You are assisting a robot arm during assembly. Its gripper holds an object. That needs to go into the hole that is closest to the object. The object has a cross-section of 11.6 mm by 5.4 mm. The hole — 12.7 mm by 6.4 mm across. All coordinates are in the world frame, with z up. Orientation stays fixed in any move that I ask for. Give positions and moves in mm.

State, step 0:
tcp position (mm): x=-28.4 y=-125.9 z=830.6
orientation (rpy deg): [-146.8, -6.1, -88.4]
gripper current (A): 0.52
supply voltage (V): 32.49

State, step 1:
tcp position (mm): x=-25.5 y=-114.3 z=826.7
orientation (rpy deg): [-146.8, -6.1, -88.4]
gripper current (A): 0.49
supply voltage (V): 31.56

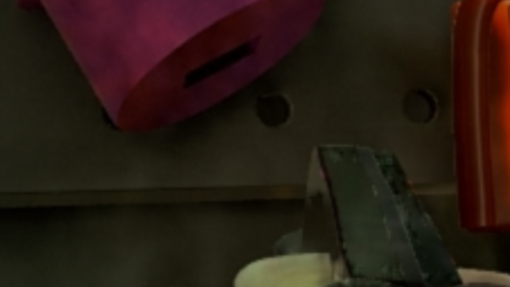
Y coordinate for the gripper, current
-114.3
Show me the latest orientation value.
[-146.8, -6.1, -88.4]
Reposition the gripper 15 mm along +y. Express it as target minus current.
x=0.0 y=15.0 z=0.0
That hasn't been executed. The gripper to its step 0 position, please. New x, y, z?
x=-28.4 y=-125.9 z=830.6
